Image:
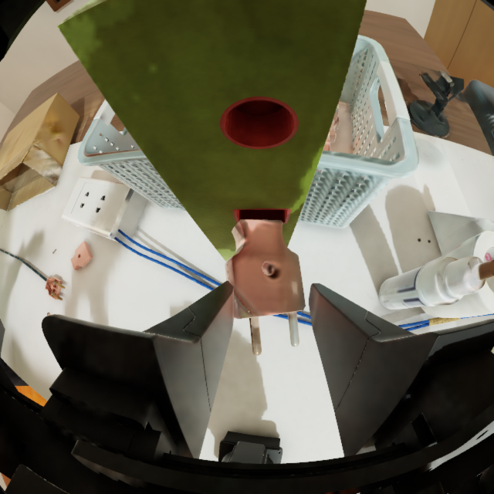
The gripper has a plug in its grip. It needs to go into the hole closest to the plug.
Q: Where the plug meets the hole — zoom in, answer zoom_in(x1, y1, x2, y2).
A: zoom_in(130, 150, 390, 410)
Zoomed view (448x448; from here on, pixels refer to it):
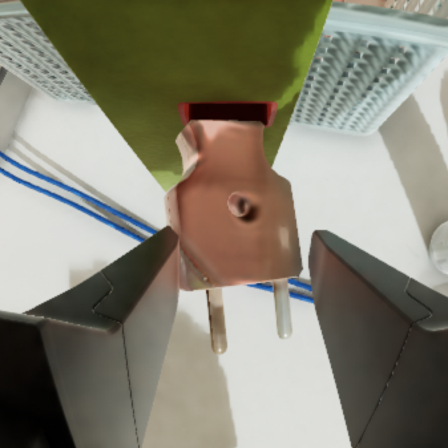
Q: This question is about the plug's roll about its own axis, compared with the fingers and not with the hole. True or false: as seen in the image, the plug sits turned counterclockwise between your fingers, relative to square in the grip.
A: False
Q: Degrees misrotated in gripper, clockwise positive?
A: +17°
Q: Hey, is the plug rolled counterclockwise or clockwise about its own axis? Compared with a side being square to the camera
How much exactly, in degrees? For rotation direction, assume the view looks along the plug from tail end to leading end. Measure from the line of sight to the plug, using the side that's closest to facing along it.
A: 21° clockwise
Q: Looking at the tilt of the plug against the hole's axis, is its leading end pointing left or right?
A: Left
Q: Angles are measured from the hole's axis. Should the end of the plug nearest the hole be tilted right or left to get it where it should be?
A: right
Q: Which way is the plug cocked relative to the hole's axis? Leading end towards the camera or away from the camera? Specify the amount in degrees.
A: 0°
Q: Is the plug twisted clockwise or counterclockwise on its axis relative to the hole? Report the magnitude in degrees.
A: 20° clockwise
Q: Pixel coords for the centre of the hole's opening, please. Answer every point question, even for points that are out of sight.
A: (227, 115)
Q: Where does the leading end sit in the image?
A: (218, 128)
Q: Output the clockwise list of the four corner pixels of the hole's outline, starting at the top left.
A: (181, 103), (273, 103), (267, 126), (188, 126)
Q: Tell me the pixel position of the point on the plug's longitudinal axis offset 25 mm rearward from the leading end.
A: (229, 218)
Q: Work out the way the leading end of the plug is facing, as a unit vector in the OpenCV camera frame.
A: [-0.11, -0.96, 0.26]
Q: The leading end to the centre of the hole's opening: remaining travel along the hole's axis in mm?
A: 3.7 mm
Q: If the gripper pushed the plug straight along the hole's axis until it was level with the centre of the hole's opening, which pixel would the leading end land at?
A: (218, 115)
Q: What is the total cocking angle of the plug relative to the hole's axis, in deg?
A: 7
